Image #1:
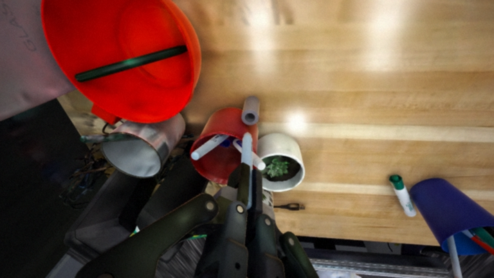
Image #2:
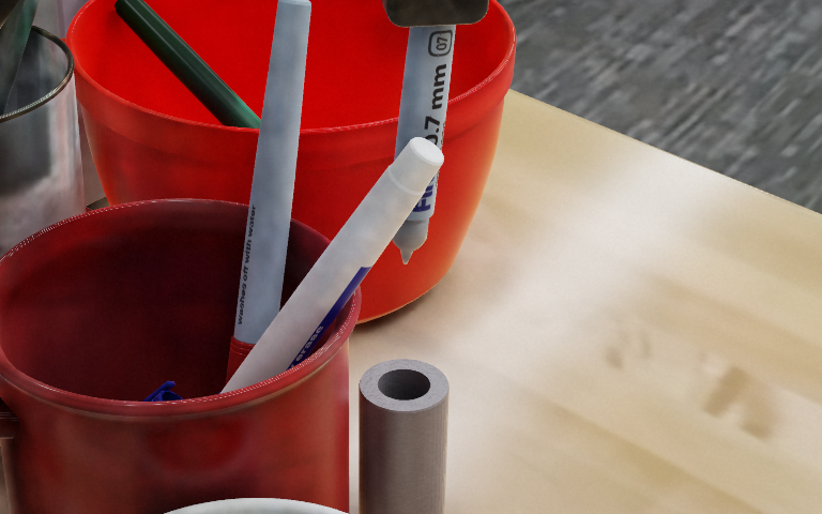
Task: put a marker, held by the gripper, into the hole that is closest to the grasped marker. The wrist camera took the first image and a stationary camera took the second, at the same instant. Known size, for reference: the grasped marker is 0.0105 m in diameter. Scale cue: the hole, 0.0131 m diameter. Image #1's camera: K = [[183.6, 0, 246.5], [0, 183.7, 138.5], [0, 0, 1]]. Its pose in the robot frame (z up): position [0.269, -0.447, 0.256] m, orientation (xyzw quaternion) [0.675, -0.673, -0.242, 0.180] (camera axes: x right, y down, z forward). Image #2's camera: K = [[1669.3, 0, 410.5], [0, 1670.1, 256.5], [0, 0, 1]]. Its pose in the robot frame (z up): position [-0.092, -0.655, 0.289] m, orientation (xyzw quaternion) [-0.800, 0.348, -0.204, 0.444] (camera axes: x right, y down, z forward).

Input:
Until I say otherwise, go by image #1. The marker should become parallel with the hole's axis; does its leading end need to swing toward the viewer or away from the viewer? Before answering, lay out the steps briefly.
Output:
If it were straight, the marker would be seen about 33° from end-on
It's seen about 30° from end-on
Its rear end leans 33 - 30 = 3° toward the viewer, so its leading end points away from the viewer
Answer: Toward
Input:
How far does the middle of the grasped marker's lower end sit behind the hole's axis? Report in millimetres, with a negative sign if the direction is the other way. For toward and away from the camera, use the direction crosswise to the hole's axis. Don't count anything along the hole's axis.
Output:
0.1
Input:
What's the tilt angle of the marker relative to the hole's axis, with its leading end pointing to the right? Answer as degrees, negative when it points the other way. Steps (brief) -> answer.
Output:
Leading end at (247, 132)
50 mm back along its center line: (246, 160)
If it were straight, that would be at (243, 162)
The difference has a component of 3.6 px to the right
At about 1.11 px/mm, that's 3.6 / 1.11 = 3.2 mm
Its rear end leans asin(3.2 / 50) = 4° that way, so its leading end points to the left
Answer: -4
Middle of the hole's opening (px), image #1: (249, 117)
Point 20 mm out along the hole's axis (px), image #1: (248, 125)
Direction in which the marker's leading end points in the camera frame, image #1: [0.01, -0.53, 0.85]
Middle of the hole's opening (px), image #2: (404, 384)
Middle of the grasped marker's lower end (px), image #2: (405, 263)
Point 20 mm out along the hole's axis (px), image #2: (405, 316)
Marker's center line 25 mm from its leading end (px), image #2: (415, 171)
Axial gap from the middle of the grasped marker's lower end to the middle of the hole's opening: 35.1 mm
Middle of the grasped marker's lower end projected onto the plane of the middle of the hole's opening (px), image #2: (403, 384)
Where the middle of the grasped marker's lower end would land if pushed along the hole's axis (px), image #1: (249, 117)
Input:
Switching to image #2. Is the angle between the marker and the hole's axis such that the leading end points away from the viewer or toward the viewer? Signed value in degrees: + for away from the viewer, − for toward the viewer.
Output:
1
